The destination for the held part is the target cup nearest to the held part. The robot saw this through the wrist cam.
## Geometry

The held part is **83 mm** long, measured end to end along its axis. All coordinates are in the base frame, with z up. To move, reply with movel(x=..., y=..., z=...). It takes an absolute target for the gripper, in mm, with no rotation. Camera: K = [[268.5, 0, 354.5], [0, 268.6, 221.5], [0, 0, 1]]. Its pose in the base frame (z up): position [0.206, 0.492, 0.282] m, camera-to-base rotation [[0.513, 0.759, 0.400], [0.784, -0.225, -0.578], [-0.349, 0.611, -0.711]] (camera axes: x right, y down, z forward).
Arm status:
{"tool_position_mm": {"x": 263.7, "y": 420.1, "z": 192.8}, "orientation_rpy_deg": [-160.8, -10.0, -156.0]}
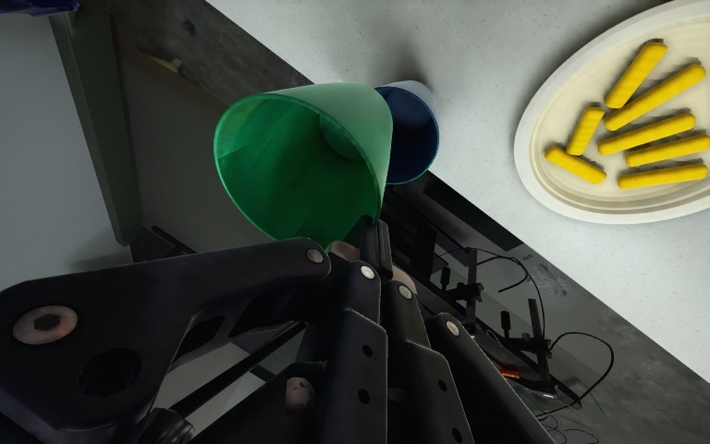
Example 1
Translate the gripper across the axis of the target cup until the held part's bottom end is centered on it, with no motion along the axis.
movel(x=291.4, y=419.9, z=192.8)
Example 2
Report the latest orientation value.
[-160.8, -10.0, -156.0]
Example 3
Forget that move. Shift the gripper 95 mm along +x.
movel(x=358.7, y=420.1, z=192.8)
